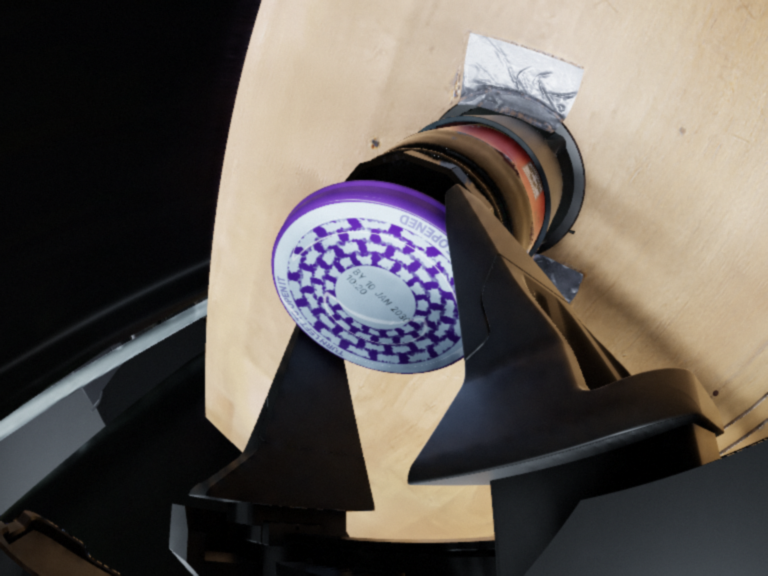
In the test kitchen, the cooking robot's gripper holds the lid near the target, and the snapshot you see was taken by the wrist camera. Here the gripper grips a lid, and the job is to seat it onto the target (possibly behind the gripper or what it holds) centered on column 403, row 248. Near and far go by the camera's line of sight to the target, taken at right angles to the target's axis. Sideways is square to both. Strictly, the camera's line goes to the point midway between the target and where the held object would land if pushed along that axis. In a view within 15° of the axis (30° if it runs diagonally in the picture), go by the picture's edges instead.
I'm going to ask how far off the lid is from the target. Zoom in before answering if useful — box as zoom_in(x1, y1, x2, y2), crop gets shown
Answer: zoom_in(180, 50, 600, 470)
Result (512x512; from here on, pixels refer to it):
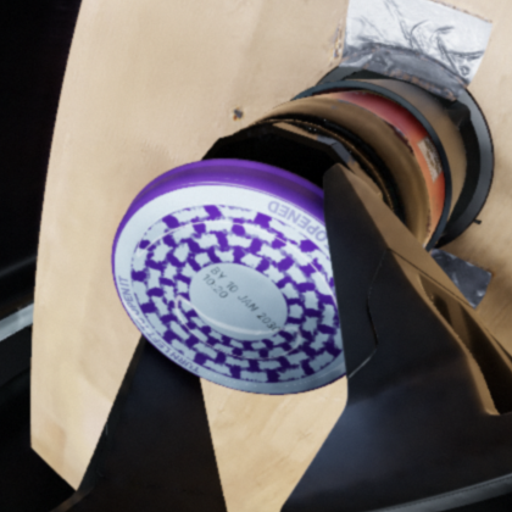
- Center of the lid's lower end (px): (245, 286)
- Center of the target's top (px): (272, 241)
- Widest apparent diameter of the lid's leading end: 276 px
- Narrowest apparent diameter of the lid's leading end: 207 px
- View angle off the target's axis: 33°
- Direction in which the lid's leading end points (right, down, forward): [0.28, -0.63, 0.73]
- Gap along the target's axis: 14.5 mm
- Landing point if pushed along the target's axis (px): (272, 264)
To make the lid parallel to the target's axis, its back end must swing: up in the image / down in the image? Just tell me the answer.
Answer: Up
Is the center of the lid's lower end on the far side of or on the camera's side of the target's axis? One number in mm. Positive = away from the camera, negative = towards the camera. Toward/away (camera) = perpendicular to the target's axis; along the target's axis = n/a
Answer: 4.6
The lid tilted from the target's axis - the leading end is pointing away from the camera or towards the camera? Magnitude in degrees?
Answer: 0°
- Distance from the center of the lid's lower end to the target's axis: 6.5 mm
